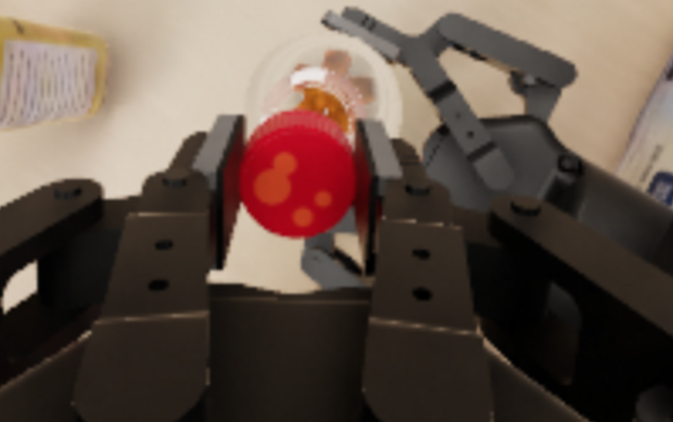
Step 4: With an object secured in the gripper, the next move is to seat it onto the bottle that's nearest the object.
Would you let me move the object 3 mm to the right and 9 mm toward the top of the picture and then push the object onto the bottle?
No. Tilt the object's rear end 3.2° to the left and 12.0° toward the top of the picture, pivoting on its leading end. Then make that move, and push it straight on.
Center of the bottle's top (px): (311, 126)
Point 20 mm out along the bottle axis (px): (308, 133)

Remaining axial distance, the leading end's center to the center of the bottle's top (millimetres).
Hard to tell from nearly end-on: about 0 to 15 mm. A side view would help.
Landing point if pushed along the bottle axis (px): (300, 157)
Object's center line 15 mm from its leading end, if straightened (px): (294, 171)
